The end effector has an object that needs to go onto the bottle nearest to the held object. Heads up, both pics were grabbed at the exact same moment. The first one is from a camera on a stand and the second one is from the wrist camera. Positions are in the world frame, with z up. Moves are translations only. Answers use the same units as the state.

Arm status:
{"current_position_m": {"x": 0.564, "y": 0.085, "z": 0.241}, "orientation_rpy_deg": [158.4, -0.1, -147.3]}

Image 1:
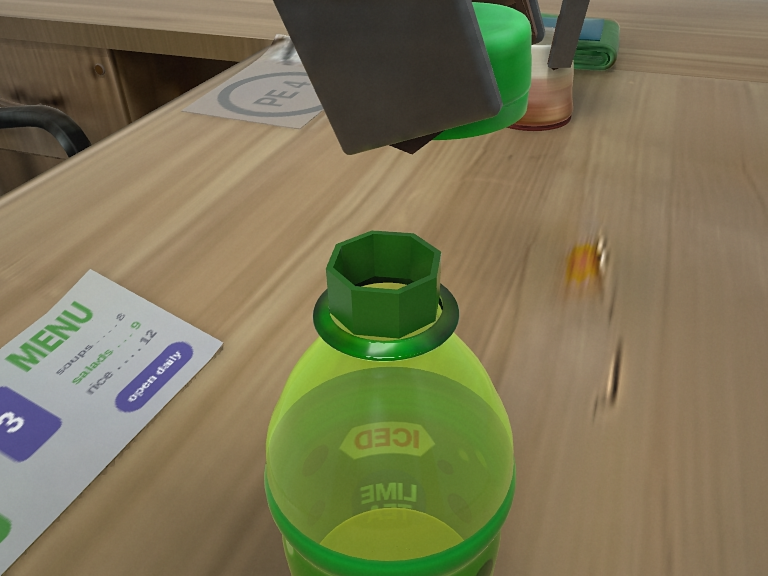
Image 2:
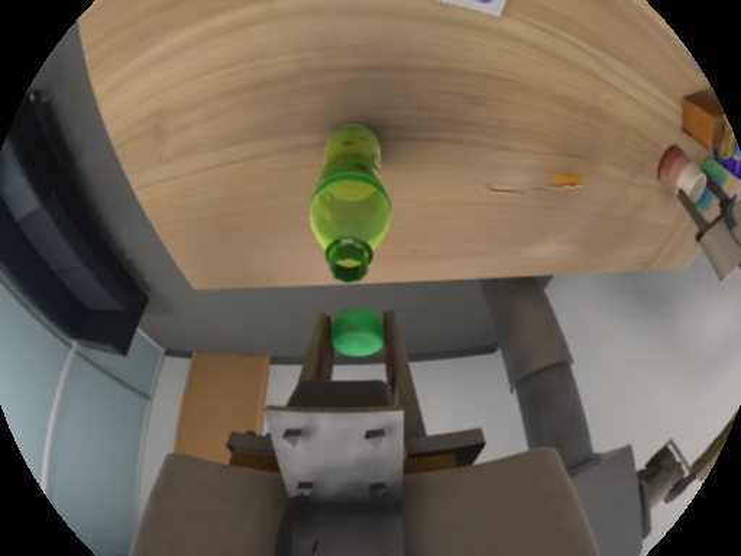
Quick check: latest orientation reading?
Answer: [158.4, -0.1, -147.3]
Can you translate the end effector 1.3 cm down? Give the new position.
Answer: {"x": 0.564, "y": 0.085, "z": 0.228}
